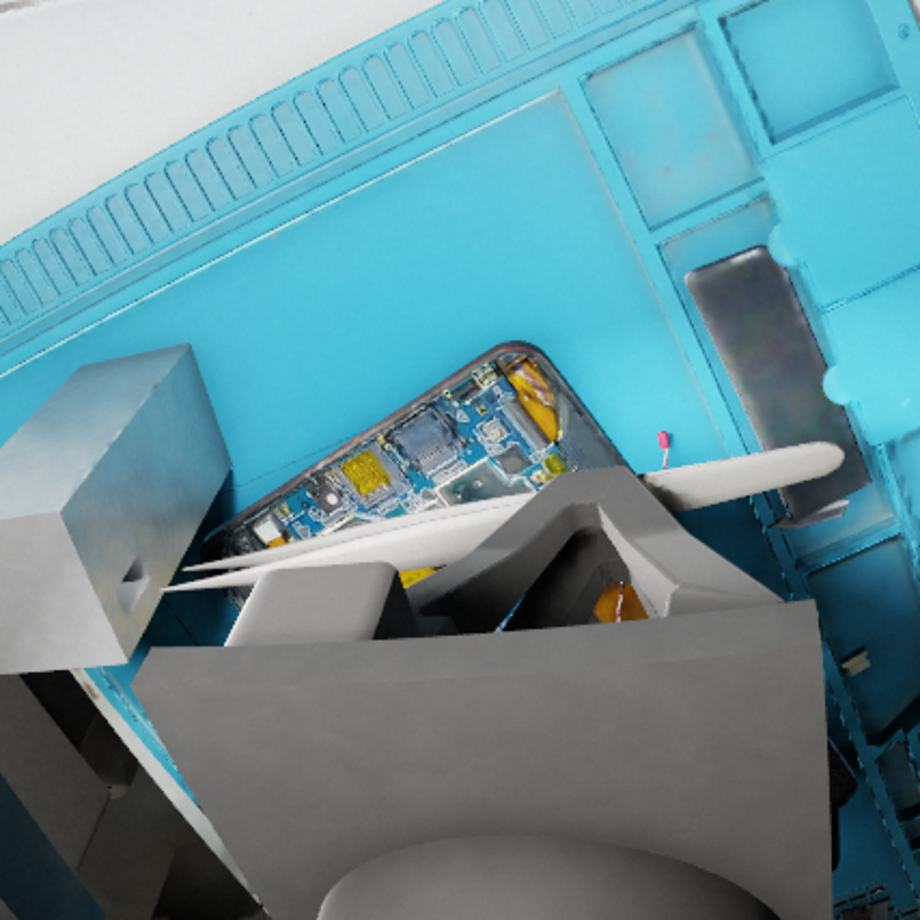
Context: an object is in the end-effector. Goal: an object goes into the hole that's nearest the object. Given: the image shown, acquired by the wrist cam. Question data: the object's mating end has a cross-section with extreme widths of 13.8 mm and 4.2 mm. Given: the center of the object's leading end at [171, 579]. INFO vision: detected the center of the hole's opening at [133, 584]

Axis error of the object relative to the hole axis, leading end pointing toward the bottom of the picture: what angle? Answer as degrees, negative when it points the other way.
+1
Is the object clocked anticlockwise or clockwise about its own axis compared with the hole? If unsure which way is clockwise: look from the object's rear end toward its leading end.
Clockwise
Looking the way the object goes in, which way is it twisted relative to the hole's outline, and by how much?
Clockwise, 15°
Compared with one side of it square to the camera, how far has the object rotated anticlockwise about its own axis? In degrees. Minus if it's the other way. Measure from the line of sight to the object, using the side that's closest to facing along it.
+15
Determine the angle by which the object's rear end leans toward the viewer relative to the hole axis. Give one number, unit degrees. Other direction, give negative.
-1
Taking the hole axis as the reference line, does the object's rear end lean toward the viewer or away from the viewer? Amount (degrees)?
1° away
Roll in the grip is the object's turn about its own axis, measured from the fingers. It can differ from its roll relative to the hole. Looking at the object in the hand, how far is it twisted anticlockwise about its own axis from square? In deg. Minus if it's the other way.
-19
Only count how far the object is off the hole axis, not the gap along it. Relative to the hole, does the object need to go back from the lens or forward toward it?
Back from the lens, 5 mm.
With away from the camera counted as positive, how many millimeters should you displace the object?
5 mm
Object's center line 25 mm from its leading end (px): [284, 562]
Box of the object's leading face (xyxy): [159, 567, 183, 592]
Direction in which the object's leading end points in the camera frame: [-0.98, 0.21, 0.07]
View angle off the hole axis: 62°
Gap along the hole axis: 11 mm
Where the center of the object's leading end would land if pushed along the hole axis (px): [123, 586]
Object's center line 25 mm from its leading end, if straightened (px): [284, 563]
